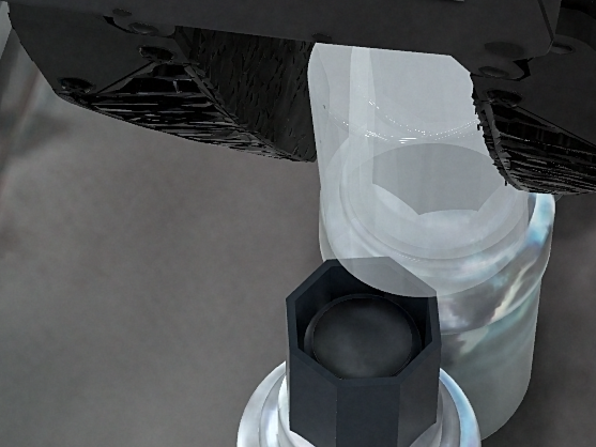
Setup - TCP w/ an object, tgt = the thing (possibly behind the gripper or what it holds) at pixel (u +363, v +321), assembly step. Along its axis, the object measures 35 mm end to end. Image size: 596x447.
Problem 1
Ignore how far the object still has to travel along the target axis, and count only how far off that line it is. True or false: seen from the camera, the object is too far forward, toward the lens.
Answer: False
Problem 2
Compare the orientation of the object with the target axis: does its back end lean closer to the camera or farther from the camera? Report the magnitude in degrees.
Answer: 6° farther
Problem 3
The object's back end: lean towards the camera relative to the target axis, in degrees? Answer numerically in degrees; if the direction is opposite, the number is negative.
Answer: -6
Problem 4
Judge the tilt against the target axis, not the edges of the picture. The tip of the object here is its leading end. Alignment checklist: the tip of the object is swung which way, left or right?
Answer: right
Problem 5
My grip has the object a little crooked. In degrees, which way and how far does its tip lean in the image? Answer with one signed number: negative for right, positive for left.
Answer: -5°
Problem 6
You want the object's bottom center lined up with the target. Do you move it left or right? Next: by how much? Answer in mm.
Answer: 9.2 mm left
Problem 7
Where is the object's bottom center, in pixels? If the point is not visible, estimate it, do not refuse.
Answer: (426, 218)
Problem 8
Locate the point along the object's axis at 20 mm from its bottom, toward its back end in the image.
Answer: (419, 132)
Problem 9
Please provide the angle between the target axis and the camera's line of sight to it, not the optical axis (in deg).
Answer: 32
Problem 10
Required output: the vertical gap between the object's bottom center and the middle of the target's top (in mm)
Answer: 19.3
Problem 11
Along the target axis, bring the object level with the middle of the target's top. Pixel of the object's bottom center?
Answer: (422, 286)
